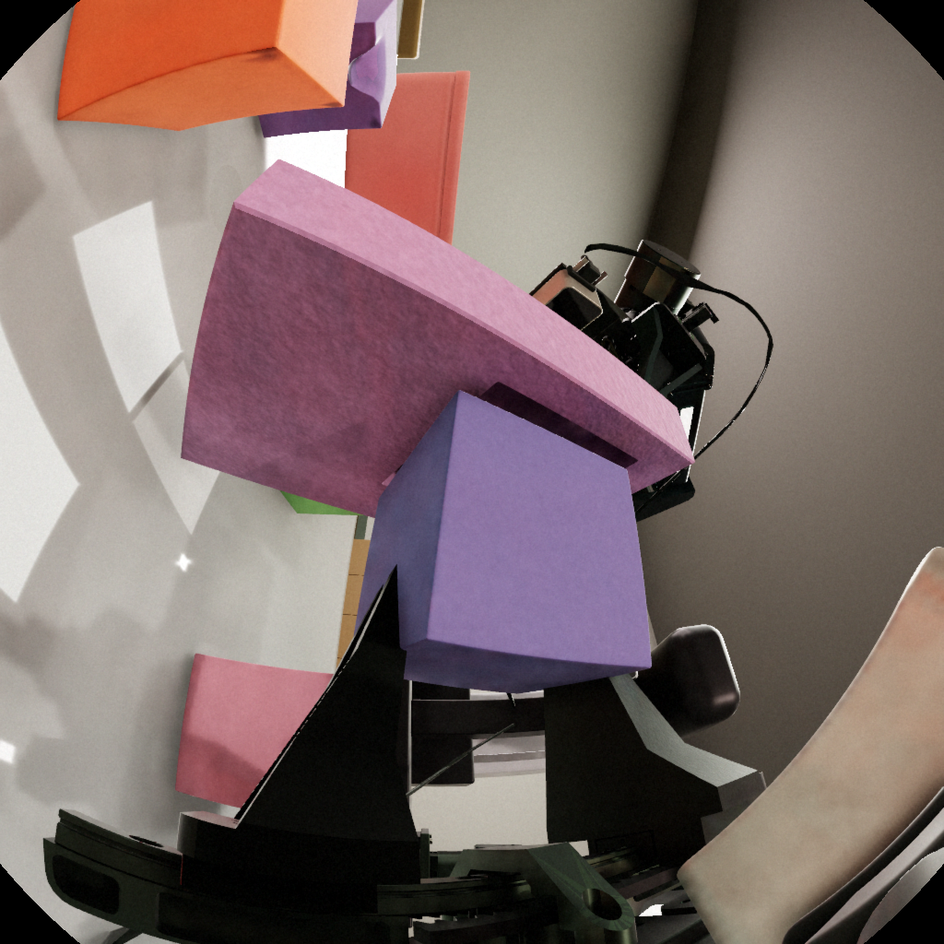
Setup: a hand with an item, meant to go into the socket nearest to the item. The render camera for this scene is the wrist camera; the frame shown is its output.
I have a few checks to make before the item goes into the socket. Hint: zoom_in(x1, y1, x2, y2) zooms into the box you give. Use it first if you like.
zoom_in(260, 200, 750, 690)
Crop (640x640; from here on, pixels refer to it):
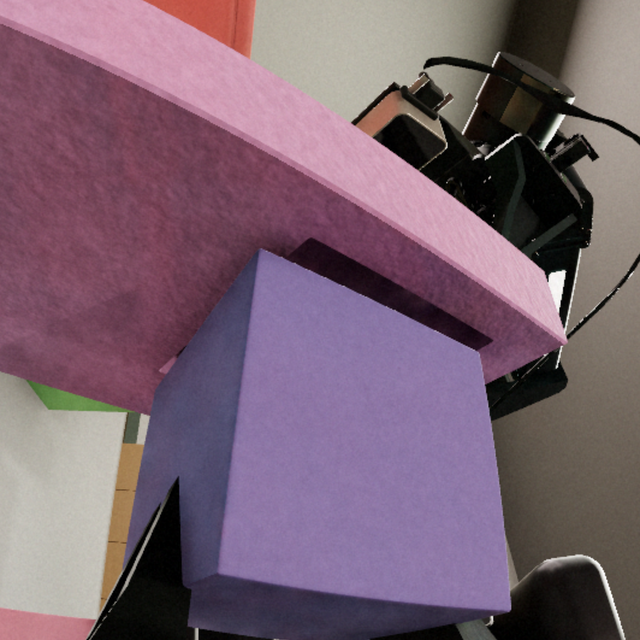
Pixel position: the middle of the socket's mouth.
[326, 357]
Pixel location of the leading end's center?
[310, 372]
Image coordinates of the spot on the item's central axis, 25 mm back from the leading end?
[307, 466]
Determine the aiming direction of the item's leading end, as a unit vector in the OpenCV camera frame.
[0.06, -0.81, 0.59]
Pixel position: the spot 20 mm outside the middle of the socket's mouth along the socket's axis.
[331, 428]
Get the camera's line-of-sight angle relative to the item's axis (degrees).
56°
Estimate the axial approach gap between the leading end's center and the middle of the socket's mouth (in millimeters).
7 mm
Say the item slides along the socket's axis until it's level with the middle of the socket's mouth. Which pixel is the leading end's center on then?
[309, 347]
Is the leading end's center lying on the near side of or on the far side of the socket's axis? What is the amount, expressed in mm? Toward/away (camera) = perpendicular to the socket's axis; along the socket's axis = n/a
Near side, 5 mm
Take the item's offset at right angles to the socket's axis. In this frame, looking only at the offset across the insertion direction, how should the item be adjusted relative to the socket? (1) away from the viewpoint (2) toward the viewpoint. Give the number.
1
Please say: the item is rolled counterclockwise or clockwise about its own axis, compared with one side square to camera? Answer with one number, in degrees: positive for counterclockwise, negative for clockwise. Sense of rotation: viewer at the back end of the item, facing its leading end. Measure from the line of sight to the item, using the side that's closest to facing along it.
-31
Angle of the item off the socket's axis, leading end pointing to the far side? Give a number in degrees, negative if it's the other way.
6
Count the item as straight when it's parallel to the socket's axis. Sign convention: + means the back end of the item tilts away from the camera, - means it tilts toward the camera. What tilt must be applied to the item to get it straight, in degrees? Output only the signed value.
+6
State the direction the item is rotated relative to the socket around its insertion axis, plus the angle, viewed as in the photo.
counterclockwise, 8°
